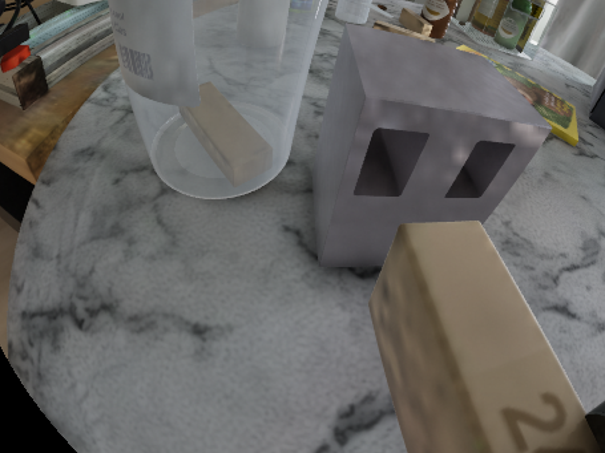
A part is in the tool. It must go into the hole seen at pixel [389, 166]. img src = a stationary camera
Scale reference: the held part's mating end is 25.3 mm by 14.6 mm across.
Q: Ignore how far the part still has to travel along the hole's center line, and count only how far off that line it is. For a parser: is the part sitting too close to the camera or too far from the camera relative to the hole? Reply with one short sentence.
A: It is too close to the camera.

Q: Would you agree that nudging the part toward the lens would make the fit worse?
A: Yes

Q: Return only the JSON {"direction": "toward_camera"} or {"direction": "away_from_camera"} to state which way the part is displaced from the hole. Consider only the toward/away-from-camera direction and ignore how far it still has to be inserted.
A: {"direction": "toward_camera"}

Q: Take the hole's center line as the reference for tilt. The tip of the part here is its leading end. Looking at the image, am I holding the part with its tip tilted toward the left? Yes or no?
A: Yes

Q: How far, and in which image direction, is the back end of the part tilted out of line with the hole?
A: 2° to the right

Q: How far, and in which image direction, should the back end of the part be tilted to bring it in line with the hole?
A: 2° to the left

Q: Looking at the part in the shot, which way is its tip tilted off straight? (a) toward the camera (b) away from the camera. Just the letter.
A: b

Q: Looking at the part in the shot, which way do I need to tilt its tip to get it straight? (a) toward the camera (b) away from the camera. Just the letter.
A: a

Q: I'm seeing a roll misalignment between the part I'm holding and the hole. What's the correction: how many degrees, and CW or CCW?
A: 2° CW

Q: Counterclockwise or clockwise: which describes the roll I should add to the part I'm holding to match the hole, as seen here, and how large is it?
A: Clockwise, 2°.
